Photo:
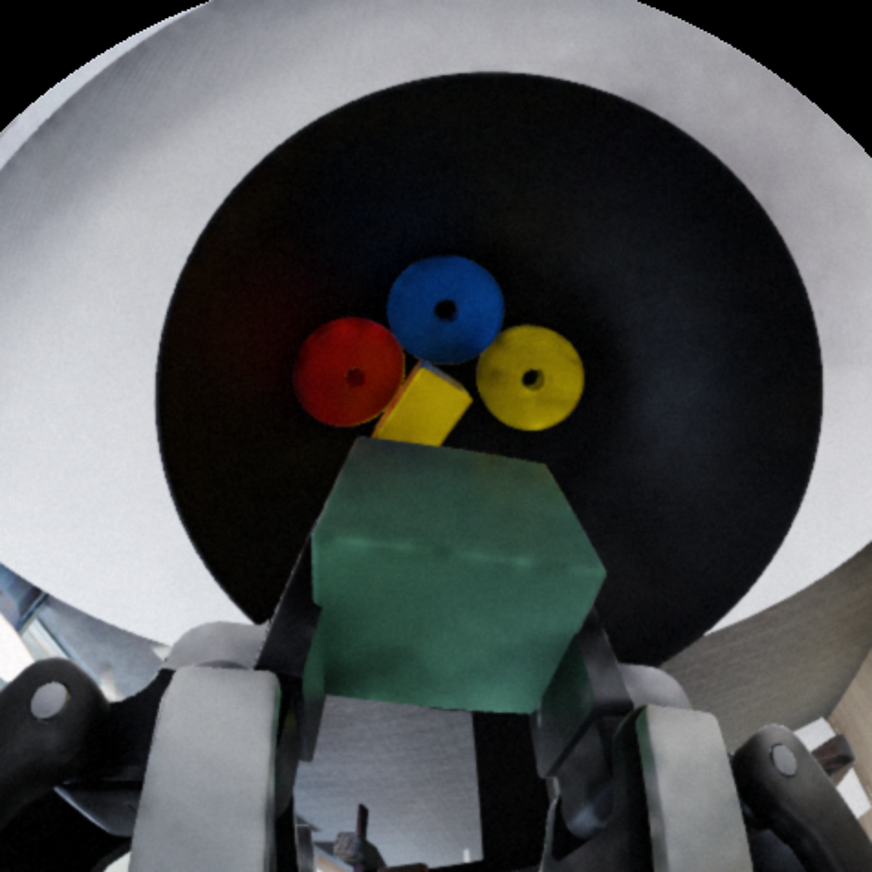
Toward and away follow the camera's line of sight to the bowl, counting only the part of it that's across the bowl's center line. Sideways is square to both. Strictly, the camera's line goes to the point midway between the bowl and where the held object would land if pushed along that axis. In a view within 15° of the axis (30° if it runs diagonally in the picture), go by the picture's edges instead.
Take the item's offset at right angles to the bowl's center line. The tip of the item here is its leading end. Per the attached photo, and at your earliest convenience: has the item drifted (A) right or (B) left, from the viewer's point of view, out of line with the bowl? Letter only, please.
B
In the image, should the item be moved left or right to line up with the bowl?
Right
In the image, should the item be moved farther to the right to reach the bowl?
Yes
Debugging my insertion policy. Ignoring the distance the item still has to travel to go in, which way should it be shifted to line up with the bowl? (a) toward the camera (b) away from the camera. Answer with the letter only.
a
